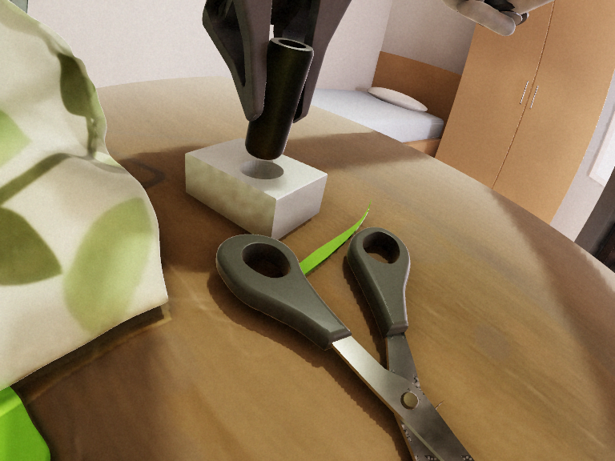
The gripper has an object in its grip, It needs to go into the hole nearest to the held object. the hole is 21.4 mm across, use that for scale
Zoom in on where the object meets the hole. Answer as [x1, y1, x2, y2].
[160, 20, 360, 220]
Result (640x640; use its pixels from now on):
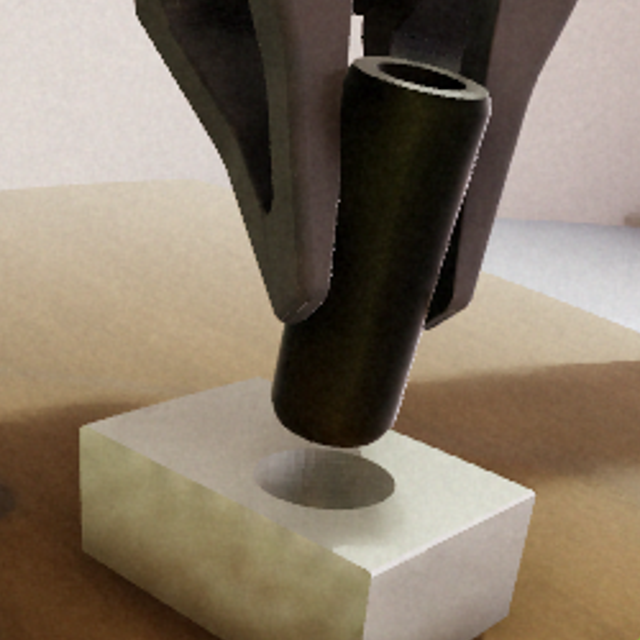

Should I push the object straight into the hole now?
Not yet. Swing the object's upper end 5 degrees left and 12 degrees to the far side, pivoting on its leading end. Move the object 9.7 mm to the near side. Then guide it straight in.
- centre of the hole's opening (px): [324, 477]
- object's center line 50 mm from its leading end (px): [412, 106]
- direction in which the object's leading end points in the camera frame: [-0.28, 0.65, 0.70]

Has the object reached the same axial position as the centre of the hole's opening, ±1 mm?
no
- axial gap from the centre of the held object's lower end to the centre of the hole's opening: 6.6 mm
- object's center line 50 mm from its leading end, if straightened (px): [378, 90]
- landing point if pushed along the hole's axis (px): [326, 451]
